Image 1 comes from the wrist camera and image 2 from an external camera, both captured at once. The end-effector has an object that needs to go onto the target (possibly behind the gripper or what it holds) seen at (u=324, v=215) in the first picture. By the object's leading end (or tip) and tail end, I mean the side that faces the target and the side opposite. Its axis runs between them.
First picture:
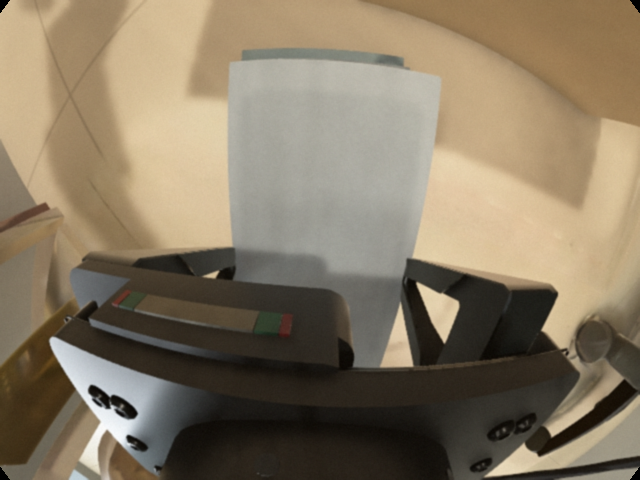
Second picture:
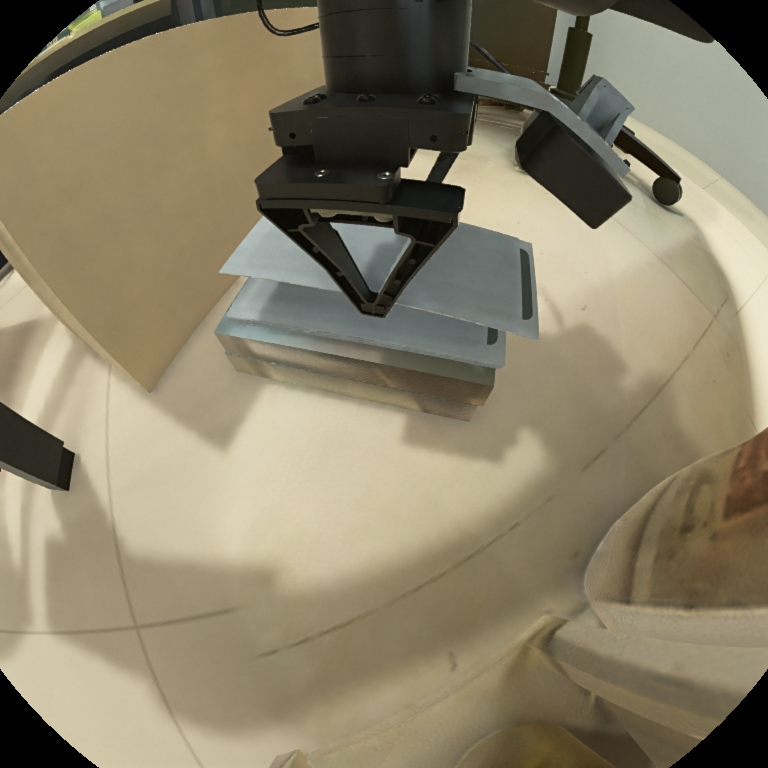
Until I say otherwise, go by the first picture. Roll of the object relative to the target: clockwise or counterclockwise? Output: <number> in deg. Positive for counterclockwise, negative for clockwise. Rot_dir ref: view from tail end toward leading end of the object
-1
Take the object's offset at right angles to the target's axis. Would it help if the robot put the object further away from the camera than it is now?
No
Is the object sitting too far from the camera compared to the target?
Yes
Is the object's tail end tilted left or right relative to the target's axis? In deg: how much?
Left, 1 deg
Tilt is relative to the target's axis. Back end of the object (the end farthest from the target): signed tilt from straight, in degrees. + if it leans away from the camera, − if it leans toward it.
4°
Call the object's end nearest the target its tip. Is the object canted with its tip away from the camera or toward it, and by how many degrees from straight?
Tip toward the camera, 4°
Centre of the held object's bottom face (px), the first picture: (320, 265)
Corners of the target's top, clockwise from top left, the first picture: (252, 58), (411, 66), (376, 336), (258, 330)
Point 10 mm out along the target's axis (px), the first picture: (323, 221)
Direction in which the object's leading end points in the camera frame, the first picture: [0.05, -0.43, 0.90]
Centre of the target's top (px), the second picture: (366, 283)
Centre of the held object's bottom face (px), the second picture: (387, 247)
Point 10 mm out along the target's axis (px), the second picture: (365, 272)
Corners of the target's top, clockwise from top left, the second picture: (276, 237), (498, 266), (497, 361), (224, 315)
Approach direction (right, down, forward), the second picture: [0.01, 0.49, 0.87]
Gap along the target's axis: 32.5 mm
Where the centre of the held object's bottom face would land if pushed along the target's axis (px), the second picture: (387, 287)
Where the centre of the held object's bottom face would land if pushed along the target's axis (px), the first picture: (322, 239)
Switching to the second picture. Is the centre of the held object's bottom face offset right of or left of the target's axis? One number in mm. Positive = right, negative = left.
13.6
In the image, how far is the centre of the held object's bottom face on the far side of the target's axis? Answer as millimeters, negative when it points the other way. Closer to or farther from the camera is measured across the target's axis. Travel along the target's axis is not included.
-4.1
